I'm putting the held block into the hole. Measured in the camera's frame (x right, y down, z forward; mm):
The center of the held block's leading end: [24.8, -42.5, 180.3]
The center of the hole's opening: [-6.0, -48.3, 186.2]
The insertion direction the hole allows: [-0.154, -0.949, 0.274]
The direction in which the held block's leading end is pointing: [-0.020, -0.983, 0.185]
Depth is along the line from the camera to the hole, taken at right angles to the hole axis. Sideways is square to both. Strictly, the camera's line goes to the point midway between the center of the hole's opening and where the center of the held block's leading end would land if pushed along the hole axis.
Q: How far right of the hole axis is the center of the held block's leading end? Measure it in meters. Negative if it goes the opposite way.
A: 0.0296

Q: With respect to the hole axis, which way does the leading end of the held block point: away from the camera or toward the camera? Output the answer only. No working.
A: Toward

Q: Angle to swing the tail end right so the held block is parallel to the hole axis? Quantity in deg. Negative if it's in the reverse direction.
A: 8
